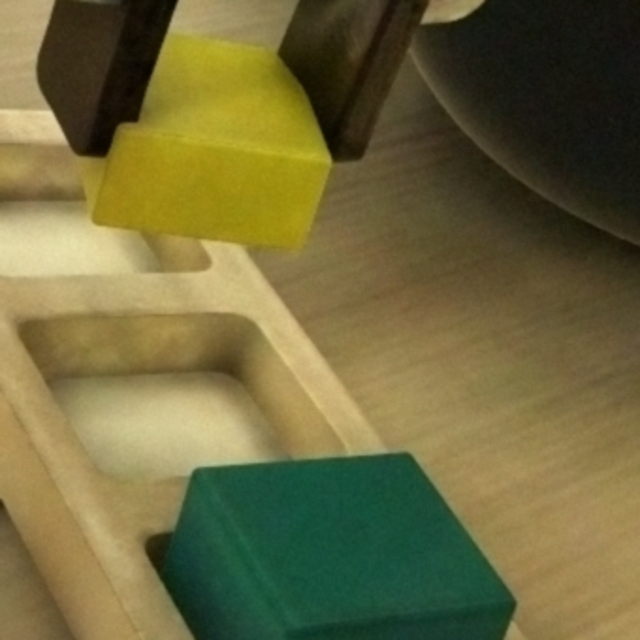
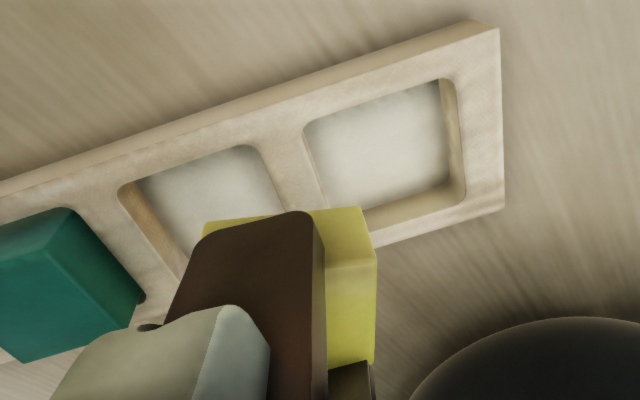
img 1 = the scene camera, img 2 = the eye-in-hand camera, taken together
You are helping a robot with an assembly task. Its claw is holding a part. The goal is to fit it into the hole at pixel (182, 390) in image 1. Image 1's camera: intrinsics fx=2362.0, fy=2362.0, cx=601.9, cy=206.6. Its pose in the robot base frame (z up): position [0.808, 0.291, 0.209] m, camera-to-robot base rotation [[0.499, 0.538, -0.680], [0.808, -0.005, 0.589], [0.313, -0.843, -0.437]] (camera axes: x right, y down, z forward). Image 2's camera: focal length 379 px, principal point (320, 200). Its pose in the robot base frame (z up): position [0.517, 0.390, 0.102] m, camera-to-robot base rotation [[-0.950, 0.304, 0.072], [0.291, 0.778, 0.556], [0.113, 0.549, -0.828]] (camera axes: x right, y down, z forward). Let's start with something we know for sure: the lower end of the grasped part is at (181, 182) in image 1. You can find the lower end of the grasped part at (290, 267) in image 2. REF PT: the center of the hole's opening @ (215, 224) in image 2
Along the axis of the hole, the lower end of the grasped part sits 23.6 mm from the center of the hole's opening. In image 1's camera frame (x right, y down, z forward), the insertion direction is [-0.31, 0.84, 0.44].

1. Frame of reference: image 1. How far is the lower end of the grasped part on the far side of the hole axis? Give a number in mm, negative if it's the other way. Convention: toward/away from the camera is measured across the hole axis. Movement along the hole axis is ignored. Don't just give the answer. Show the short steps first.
Image 1: leading end at (181, 182), hole at (182, 390)
Image 2: leading end at (290, 267), hole at (215, 224)
Let g be the gap along the axis, d the offset away from image 1's camera, and s the offset to the right in image 1
s ≈ -8.5 mm
In image 1 it looks 29.8 mm out along the axis: 0.84 g + 0.55 d + 0.01 s = 29.8
In image 2 it looks 18.1 mm across the axis (right is positive): 1.0 d + 0.06 s = 18.1
Solving: g = 23.4 mm, d = 18.6 mm
Final answer: 18.6
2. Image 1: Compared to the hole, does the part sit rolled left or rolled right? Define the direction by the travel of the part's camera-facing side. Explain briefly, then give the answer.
Across its leading end, its midline runs from (76, 167) to (282, 197)
Matched to the hole, that would run from (82, 181) to (275, 184)
So it's rolled about 13° left
Final answer: Left
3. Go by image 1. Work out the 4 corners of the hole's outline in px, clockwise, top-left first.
(9, 319), (250, 311), (356, 462), (103, 482)
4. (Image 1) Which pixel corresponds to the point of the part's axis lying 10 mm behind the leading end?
(198, 126)
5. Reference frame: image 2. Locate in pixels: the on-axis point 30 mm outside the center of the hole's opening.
(199, 308)
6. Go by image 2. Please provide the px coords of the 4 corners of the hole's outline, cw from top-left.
(108, 188), (253, 140), (304, 253), (185, 290)
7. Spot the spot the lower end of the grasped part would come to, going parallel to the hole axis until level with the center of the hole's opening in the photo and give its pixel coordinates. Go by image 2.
(286, 208)
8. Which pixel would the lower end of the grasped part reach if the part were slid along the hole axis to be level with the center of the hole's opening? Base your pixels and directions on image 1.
(145, 312)
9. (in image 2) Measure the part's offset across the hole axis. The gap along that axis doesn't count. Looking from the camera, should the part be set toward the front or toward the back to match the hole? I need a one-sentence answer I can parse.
It should be set toward the back.
